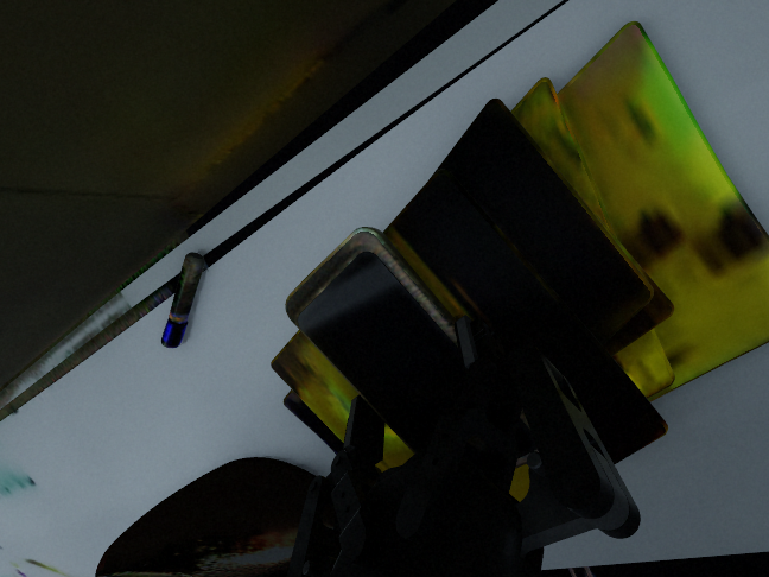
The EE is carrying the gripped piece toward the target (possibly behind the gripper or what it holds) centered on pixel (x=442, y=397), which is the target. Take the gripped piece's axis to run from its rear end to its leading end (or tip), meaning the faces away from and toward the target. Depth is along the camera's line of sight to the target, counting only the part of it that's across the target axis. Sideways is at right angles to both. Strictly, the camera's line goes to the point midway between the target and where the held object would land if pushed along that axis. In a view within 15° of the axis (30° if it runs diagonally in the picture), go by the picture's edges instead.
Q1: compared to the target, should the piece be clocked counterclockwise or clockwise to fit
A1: counterclockwise
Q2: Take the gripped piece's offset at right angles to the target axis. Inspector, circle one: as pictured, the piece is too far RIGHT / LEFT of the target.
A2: Left
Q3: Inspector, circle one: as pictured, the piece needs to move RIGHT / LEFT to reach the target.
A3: Right
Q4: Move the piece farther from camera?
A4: Yes
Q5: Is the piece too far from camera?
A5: No
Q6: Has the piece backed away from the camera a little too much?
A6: No
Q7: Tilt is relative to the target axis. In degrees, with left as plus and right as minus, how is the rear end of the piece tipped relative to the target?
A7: -3°
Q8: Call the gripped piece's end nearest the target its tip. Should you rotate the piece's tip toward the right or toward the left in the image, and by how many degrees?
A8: Toward the right, 3°
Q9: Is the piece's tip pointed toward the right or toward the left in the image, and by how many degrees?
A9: Toward the left, 3°
